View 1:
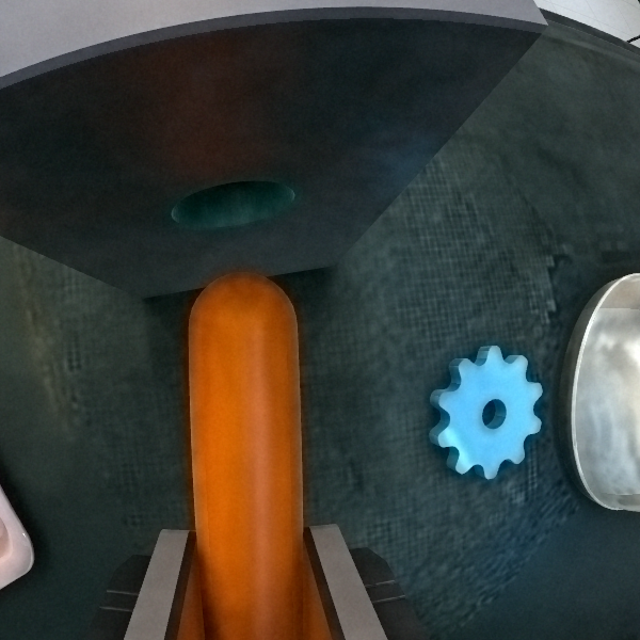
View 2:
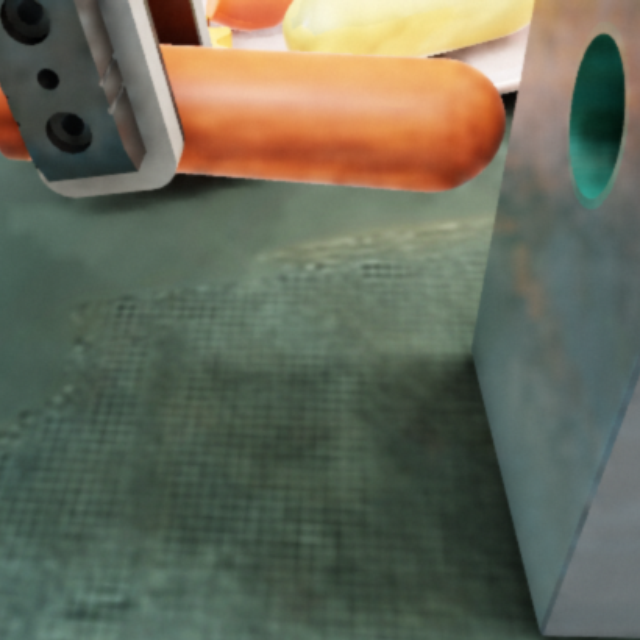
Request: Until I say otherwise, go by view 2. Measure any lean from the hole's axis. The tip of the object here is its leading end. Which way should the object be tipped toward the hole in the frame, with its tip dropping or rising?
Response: rising
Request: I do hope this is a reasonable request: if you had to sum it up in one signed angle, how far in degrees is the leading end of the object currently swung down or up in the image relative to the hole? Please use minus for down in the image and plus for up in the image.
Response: -7°
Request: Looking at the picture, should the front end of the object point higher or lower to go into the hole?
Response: higher
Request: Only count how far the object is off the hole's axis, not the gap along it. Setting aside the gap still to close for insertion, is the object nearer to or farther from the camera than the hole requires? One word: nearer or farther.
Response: farther
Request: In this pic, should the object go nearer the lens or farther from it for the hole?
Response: Nearer
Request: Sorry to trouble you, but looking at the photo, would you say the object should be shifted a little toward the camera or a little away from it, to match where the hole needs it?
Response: toward
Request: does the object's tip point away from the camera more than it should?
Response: no
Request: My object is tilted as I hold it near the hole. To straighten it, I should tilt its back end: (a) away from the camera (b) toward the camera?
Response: b
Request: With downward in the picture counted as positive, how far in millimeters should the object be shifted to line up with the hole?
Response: -1.1 mm
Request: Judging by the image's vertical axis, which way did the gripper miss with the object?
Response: Down
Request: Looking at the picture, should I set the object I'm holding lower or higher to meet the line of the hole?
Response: higher
